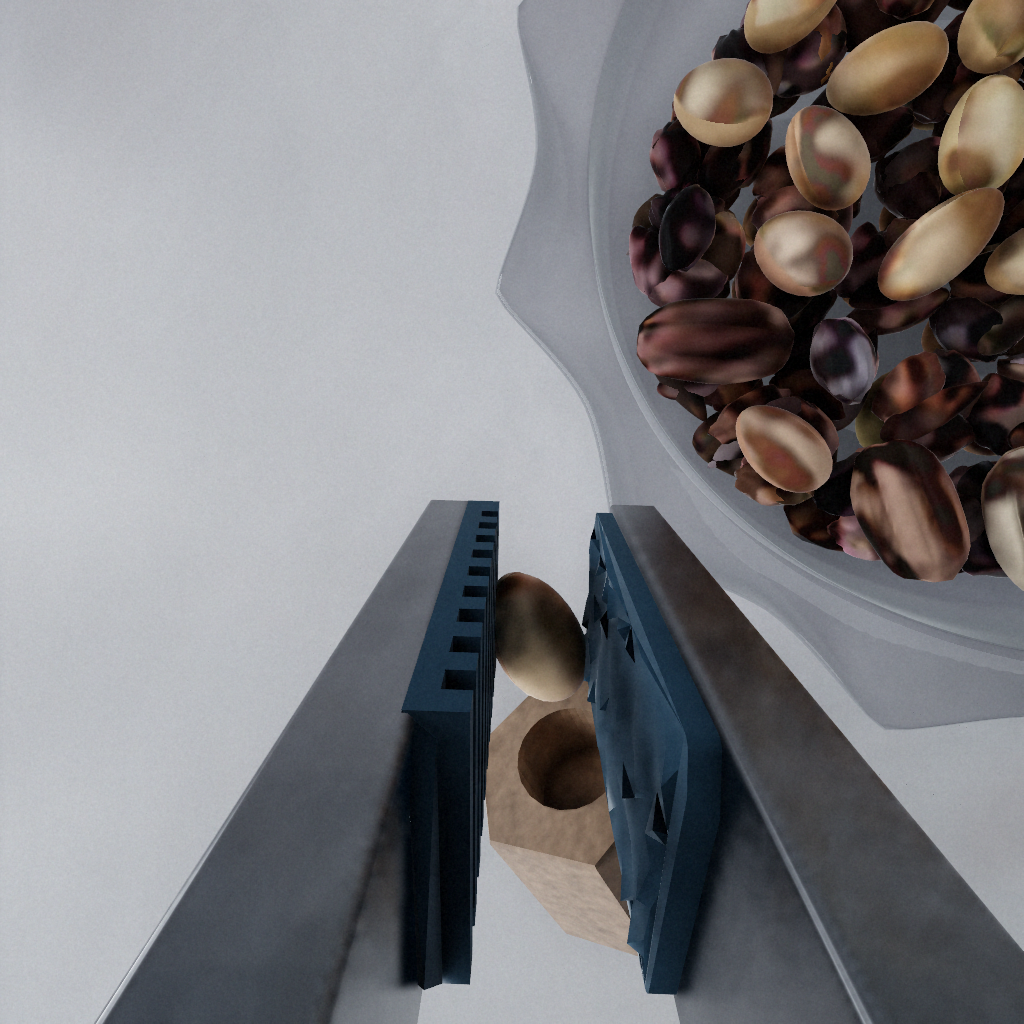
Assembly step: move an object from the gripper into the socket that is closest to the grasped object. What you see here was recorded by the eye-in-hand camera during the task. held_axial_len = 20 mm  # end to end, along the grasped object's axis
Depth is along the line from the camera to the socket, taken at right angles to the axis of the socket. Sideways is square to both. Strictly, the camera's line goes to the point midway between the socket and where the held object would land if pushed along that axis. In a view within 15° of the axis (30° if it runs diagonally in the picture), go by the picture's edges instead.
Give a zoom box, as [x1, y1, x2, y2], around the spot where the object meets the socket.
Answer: [350, 510, 740, 900]
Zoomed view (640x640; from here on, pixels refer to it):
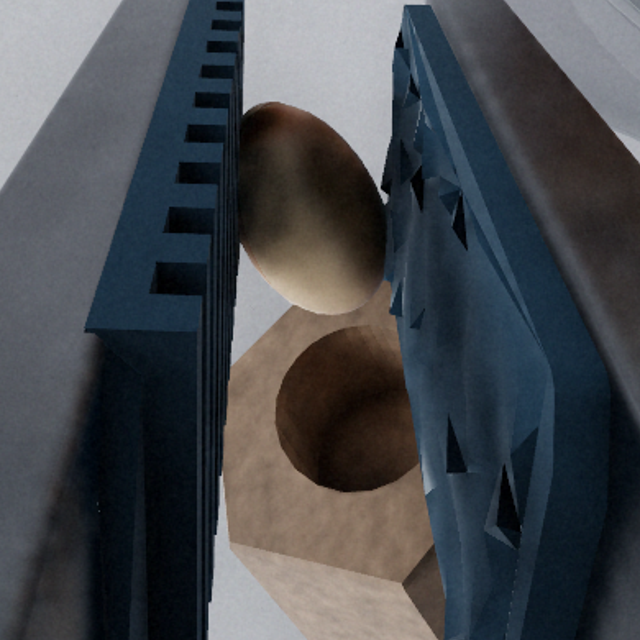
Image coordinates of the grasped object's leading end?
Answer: (346, 296)
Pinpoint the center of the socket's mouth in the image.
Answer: (355, 403)
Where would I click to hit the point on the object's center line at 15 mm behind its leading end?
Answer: (284, 162)
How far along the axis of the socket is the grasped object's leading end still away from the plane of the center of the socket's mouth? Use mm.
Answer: 16 mm
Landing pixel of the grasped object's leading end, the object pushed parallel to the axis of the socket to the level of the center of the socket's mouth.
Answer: (402, 399)
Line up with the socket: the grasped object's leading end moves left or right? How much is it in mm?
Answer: 4 mm left
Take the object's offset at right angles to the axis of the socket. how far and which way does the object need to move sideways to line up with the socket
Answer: 4 mm left
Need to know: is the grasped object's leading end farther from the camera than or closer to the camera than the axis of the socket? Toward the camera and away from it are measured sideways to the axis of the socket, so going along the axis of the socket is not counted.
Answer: Closer
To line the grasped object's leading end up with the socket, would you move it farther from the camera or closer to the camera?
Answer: Farther
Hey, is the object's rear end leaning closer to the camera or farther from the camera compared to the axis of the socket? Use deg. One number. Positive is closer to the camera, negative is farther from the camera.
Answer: -7.4
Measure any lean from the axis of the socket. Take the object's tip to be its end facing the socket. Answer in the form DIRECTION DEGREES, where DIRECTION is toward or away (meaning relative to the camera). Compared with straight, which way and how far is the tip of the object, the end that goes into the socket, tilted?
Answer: toward 7.4
